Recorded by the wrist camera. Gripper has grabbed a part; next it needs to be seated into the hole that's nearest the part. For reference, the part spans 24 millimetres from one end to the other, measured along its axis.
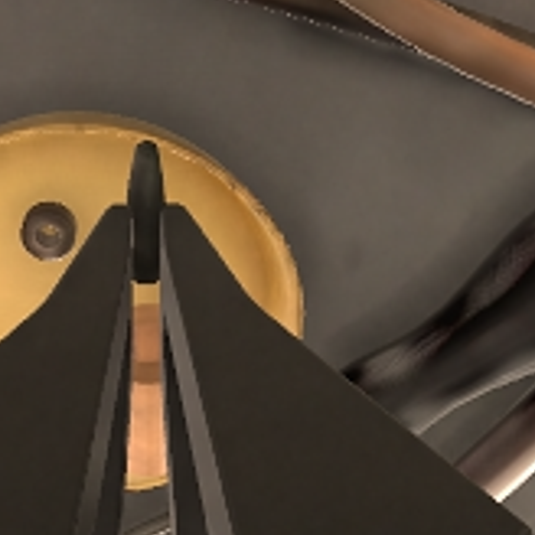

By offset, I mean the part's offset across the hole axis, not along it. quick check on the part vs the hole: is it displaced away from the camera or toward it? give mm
toward the camera, 3.9 mm
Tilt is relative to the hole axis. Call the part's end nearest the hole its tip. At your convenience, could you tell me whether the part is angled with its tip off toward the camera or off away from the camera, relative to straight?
Away
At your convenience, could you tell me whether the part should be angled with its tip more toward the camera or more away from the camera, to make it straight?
Toward
